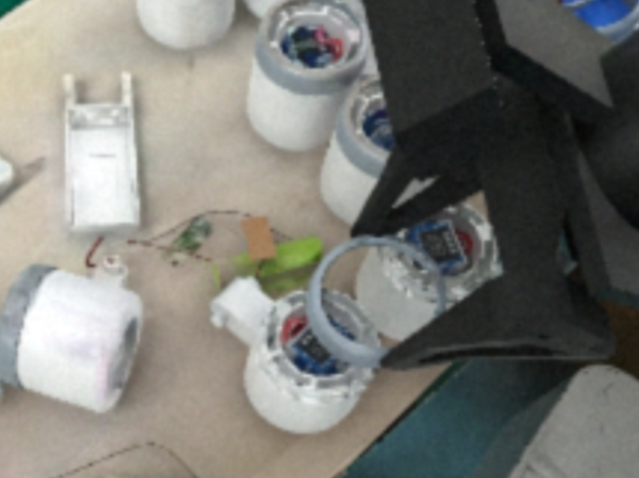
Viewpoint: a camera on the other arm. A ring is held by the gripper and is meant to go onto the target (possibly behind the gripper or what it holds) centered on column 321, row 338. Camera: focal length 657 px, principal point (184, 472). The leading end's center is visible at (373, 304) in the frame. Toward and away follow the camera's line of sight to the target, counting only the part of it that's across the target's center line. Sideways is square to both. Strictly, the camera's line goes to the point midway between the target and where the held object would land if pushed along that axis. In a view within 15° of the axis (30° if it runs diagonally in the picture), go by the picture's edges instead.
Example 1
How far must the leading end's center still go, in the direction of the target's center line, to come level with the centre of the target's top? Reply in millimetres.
Unclear at this size: roughly 0 to 17 mm. A closer look would help.
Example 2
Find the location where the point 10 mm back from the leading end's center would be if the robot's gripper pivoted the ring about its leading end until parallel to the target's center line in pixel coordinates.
(380, 292)
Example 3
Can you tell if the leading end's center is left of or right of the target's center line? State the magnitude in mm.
Right, 13.8 mm
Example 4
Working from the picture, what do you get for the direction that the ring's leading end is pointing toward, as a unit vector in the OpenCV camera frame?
[0.08, 0.19, 0.98]
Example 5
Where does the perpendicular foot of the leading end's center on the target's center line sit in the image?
(324, 330)
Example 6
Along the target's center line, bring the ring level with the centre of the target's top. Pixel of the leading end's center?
(369, 312)
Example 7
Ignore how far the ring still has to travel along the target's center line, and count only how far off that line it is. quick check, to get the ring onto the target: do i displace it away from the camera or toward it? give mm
toward the camera, 22.5 mm
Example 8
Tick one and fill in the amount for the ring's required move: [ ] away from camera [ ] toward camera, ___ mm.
Toward camera, 22.5 mm
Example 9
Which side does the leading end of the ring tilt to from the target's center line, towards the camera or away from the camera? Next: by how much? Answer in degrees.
Away, 7°
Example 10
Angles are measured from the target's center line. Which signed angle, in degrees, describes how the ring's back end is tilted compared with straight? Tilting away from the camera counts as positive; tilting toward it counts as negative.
-7°
